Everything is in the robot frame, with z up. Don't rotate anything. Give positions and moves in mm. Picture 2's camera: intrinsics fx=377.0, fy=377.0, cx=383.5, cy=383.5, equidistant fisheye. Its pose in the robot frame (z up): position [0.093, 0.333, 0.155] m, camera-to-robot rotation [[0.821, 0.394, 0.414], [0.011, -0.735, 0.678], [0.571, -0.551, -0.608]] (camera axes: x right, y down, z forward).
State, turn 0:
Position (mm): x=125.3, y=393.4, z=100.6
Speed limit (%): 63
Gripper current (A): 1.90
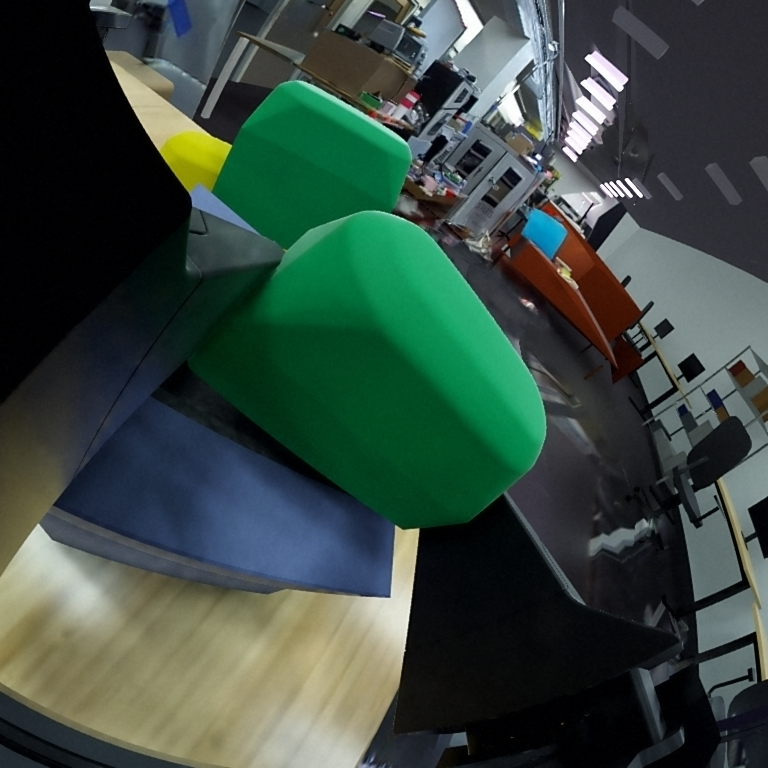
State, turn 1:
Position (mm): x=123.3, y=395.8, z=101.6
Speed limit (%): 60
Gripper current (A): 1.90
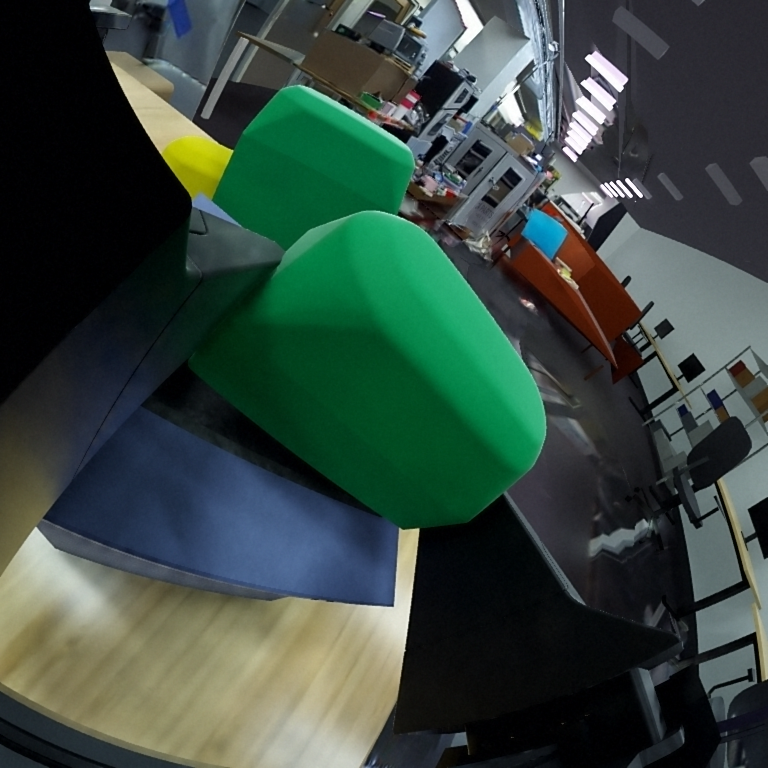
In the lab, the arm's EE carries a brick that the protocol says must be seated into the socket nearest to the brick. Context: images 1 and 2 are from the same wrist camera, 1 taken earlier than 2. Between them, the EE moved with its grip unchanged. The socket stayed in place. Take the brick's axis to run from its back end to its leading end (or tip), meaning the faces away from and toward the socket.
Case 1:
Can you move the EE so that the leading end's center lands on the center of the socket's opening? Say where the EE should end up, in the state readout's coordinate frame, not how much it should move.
x=115.6, y=398.4, z=94.9
